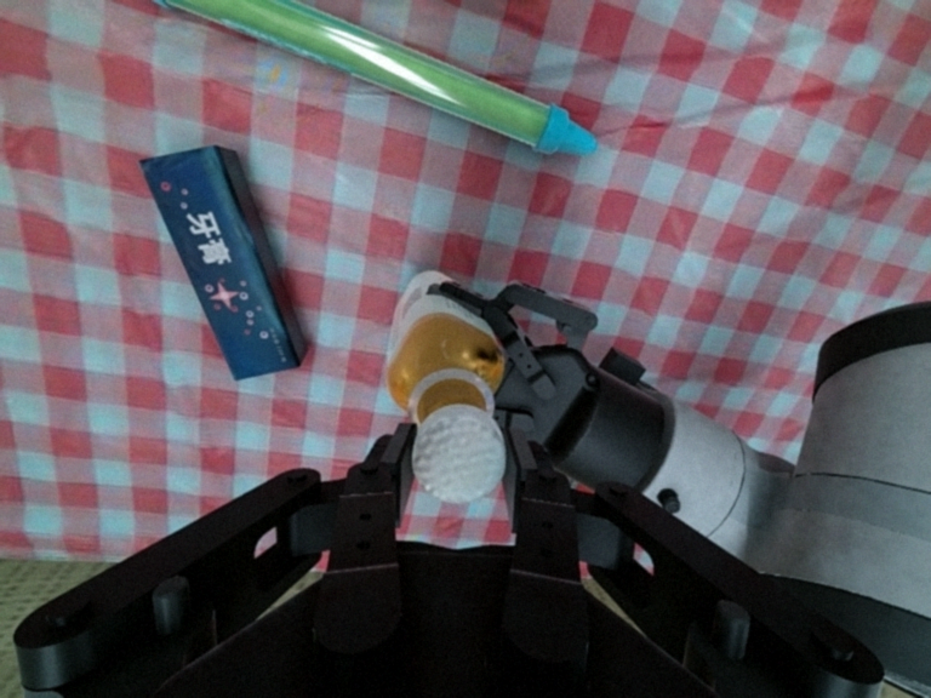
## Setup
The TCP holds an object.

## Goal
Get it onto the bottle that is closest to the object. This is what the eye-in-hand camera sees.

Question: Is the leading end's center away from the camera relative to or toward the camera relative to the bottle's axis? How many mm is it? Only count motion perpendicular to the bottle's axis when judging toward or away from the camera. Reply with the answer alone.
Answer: toward, 3.4 mm
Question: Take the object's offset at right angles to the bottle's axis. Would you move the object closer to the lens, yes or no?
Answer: No
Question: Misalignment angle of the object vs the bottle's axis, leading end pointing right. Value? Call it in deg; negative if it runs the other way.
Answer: 5.1
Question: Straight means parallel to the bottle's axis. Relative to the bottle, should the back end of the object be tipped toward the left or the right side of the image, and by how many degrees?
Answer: Toward the right side, 5.1 degrees
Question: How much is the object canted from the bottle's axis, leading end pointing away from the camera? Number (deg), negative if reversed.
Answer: 14.4
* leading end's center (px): [459, 446]
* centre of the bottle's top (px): [453, 421]
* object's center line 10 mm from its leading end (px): [459, 457]
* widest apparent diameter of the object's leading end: 89 px
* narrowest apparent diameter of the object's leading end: 83 px
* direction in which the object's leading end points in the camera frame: [0.00, -0.17, 0.99]
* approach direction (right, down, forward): [-0.12, -0.39, 0.91]
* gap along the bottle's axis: 23.2 mm
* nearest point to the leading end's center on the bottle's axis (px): [459, 453]
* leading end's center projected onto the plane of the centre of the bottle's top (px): [454, 415]
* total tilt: 15.3°
